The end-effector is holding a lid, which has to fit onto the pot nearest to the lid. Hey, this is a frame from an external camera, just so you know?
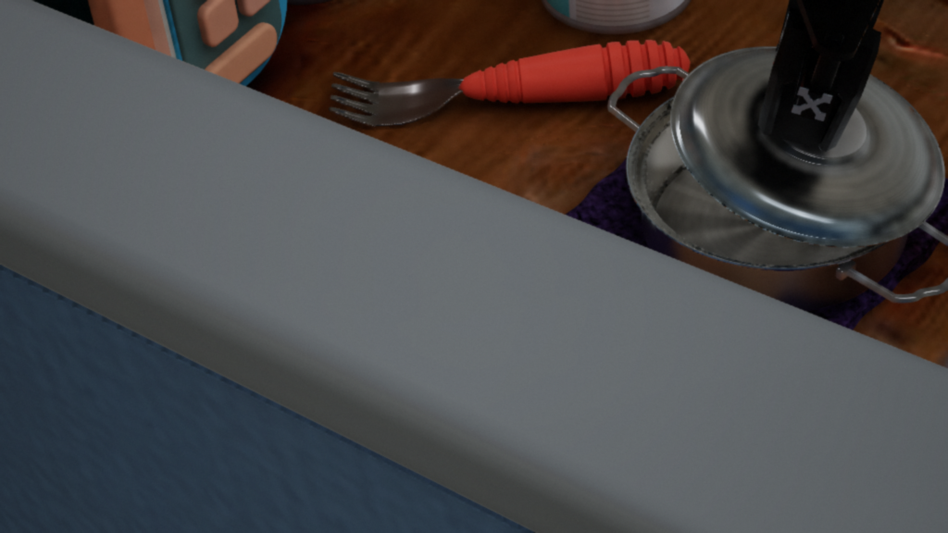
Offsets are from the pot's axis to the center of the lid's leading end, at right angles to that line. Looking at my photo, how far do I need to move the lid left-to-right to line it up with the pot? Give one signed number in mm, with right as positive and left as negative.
-9.5 mm
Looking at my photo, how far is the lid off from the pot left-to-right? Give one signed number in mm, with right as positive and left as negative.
+9.5 mm
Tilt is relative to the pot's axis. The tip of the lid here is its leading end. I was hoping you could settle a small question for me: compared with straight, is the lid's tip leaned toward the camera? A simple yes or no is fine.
No
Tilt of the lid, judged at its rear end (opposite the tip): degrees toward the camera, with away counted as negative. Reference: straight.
2°
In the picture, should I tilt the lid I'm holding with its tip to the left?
No
